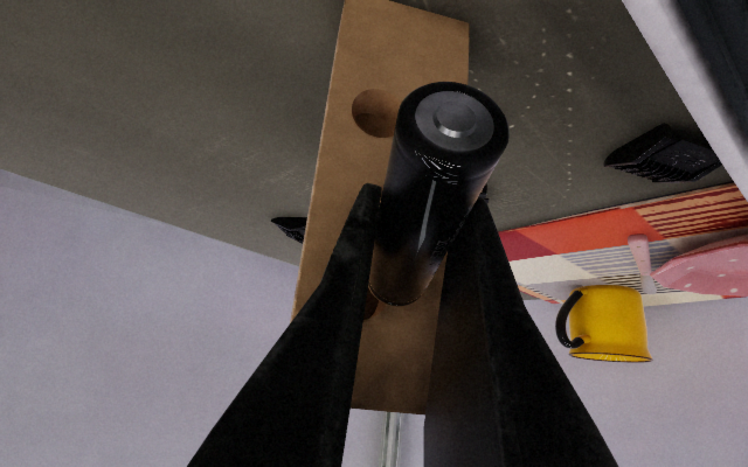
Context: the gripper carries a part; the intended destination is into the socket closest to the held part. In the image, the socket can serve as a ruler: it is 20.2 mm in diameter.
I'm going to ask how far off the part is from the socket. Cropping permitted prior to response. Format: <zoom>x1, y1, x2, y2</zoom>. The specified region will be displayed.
<zoom>210, 110, 540, 440</zoom>
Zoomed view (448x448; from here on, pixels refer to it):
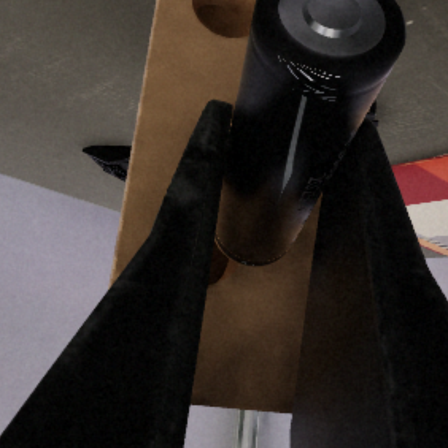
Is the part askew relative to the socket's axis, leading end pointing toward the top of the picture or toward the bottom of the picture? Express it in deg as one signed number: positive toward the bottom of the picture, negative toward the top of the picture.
10
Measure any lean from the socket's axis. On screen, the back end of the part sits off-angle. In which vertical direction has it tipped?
Up
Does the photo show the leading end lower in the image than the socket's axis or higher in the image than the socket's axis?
Higher
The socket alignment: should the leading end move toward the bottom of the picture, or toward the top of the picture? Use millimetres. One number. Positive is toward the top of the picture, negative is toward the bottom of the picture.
-2.0
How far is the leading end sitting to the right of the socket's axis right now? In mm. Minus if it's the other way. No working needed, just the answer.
10.3
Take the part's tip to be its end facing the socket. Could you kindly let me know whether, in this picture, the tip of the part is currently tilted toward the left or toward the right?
The tip is tilted toward the right.
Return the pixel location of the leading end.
(252, 228)
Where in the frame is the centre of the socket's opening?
(202, 239)
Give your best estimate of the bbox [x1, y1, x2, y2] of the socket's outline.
[158, 196, 245, 285]
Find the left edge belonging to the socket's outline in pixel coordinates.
(157, 237)
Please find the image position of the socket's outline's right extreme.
(246, 241)
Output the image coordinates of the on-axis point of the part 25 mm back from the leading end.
(272, 178)
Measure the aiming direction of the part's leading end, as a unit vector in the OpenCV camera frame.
[-0.09, 0.47, 0.88]
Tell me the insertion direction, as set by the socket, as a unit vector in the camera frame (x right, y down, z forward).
[-0.23, 0.31, 0.92]
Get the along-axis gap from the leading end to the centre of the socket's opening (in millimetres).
4.9 mm
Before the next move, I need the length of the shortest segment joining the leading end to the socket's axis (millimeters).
10.5 mm
